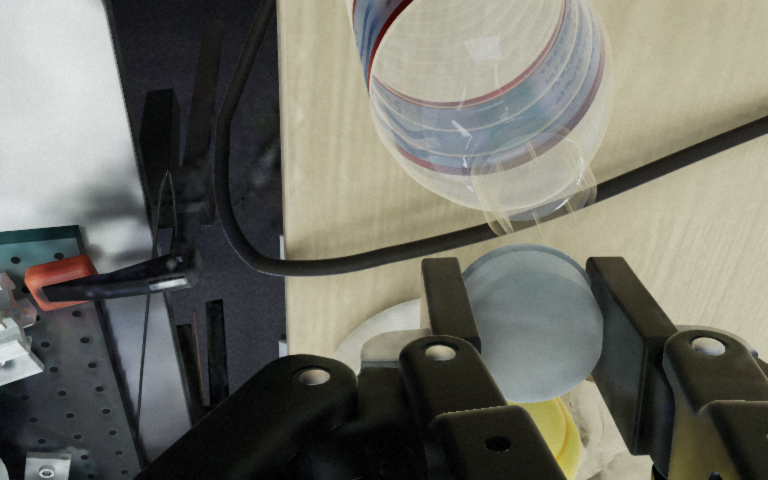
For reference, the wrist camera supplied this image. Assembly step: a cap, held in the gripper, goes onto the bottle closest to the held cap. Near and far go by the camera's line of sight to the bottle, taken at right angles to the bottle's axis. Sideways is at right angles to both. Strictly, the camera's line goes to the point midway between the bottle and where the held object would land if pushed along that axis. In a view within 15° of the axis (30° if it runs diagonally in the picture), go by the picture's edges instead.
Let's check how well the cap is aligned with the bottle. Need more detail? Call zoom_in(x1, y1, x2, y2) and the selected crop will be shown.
zoom_in(340, 20, 690, 370)
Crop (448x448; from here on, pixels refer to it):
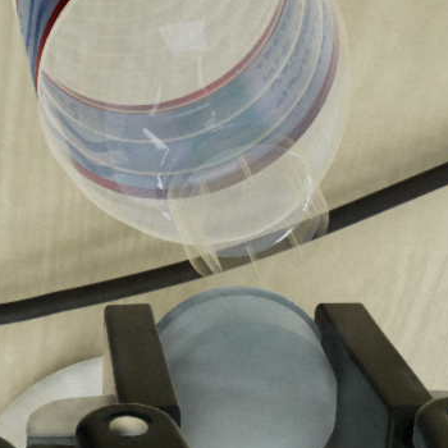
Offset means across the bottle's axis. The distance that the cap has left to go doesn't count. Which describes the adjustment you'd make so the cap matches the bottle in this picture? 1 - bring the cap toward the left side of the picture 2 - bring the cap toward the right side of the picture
2
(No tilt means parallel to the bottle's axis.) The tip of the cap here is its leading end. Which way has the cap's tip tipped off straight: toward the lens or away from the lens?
Away from the lens, by 21°.
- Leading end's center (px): x=232, y=374
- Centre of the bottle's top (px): x=257, y=233
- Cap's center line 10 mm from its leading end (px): x=243, y=405
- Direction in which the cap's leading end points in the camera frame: [-0.02, -0.37, 0.93]
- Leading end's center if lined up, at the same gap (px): x=312, y=358
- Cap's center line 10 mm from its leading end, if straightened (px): x=249, y=423
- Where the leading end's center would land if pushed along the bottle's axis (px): x=187, y=247
